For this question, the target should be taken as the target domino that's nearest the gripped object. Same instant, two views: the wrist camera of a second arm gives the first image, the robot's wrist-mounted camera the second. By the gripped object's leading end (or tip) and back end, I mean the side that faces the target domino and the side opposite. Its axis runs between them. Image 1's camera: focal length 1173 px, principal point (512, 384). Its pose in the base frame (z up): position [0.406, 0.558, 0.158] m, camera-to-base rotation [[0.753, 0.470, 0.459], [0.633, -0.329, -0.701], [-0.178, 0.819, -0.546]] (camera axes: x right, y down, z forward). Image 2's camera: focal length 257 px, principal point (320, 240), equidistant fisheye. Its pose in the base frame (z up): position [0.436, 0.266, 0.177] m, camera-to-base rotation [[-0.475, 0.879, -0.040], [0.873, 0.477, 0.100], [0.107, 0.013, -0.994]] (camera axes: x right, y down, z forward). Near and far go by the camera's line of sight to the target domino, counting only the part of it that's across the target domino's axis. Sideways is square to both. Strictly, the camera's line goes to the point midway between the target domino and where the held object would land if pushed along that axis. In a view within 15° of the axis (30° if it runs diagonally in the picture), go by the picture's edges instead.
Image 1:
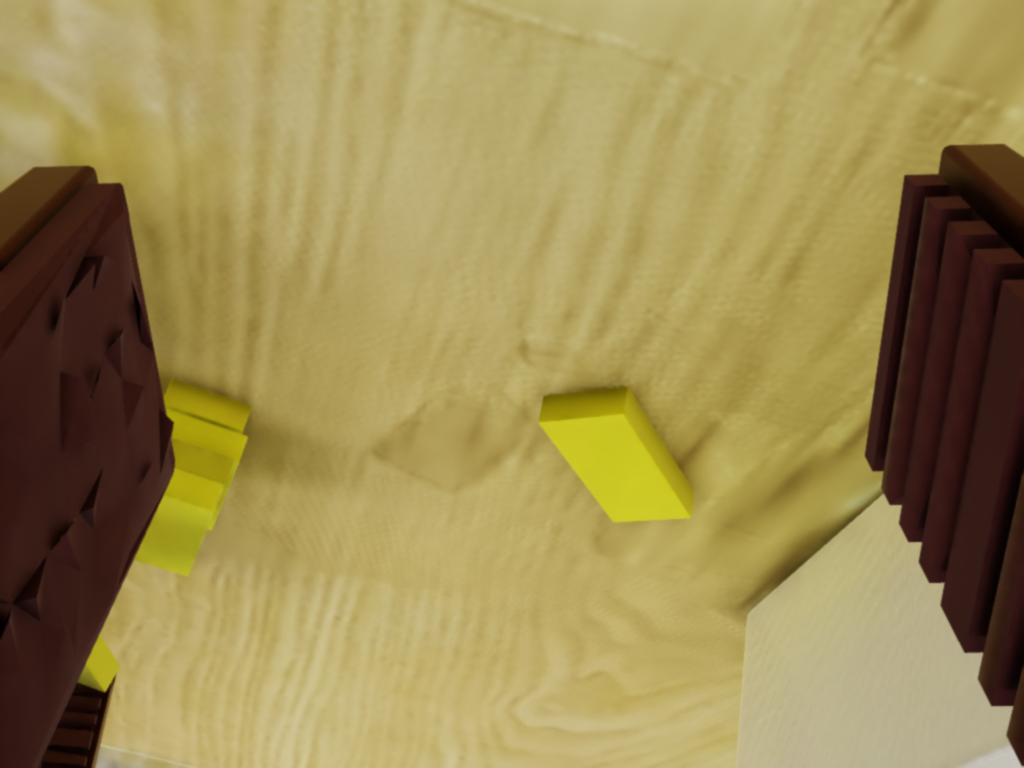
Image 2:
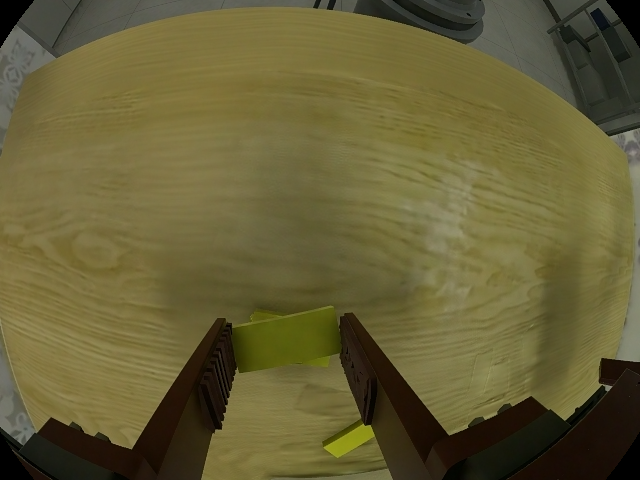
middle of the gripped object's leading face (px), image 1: (57, 613)
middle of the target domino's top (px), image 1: (159, 533)
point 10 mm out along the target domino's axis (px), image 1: (145, 571)
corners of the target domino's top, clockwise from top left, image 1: (125, 482), (214, 511), (188, 577), (110, 553)
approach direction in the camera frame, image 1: [0.18, -0.82, 0.55]
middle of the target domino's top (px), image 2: (290, 347)
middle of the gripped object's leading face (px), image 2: (285, 338)
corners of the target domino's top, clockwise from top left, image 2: (250, 323), (334, 335), (328, 367), (247, 356)
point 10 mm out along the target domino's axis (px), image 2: (290, 355)
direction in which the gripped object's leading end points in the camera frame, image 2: [-0.11, 0.15, 0.98]
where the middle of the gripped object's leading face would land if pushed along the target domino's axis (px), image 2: (286, 320)
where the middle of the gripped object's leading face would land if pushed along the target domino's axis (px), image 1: (97, 520)

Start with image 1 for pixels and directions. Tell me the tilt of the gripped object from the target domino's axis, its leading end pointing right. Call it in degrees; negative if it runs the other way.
9.3

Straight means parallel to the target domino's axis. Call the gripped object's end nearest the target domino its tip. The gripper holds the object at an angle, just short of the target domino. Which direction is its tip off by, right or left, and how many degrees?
Right, 9.3 degrees

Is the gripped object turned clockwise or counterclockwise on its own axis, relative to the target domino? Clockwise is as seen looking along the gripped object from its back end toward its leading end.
counterclockwise

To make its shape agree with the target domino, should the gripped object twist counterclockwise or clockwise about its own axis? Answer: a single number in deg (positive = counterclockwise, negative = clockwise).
-21.0

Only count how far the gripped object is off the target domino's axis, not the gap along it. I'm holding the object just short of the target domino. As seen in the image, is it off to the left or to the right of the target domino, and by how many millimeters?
To the left, 14.8 mm

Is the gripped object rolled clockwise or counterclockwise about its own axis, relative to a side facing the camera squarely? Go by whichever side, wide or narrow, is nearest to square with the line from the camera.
counterclockwise
